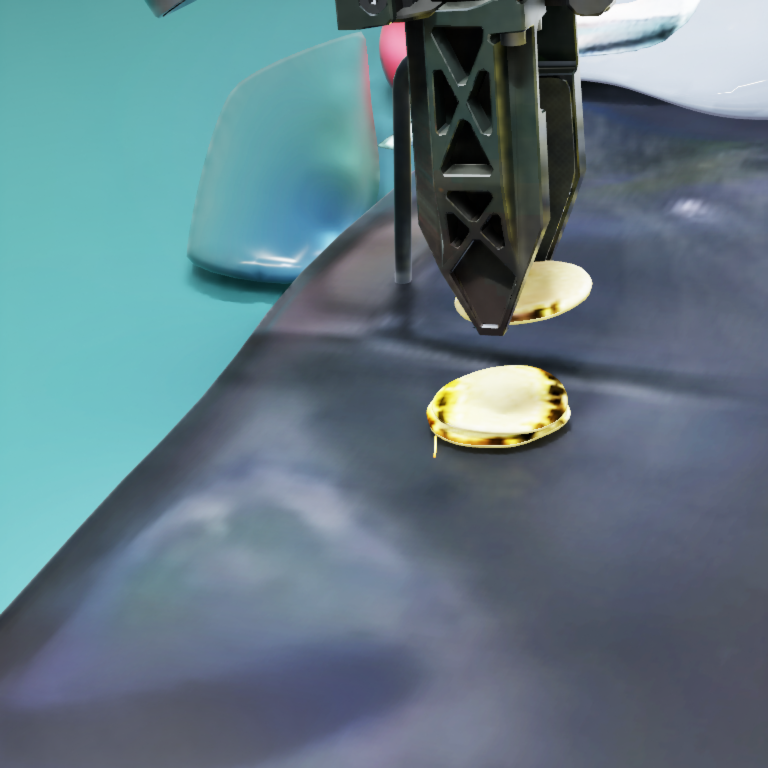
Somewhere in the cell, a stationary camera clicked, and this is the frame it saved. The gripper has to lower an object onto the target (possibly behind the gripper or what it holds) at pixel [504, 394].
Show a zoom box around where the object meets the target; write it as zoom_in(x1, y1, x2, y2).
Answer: zoom_in(380, 160, 700, 480)
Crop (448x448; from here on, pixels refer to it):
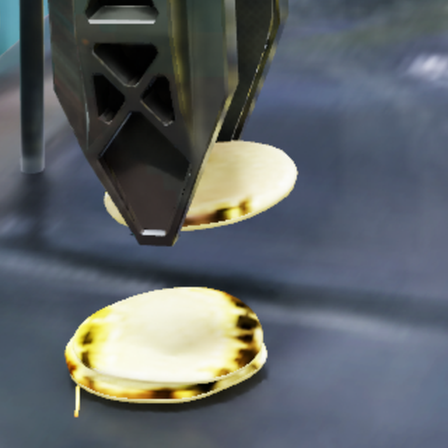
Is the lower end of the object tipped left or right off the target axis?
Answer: right
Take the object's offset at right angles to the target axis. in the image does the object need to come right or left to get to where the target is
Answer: left
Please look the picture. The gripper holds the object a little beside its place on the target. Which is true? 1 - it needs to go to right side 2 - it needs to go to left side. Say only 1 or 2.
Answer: 2
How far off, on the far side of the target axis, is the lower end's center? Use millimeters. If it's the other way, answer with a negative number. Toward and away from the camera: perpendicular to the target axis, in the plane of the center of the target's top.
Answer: -1.3
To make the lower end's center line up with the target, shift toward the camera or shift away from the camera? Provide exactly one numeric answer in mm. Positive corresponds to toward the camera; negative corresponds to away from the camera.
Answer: -1.3
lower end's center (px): (202, 194)
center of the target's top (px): (173, 328)
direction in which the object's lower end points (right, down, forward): [0.19, 0.89, 0.41]
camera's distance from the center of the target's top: 54.9 cm
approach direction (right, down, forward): [0.07, 0.90, 0.44]
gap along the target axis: 25.5 mm
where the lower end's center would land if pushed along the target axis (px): (208, 330)
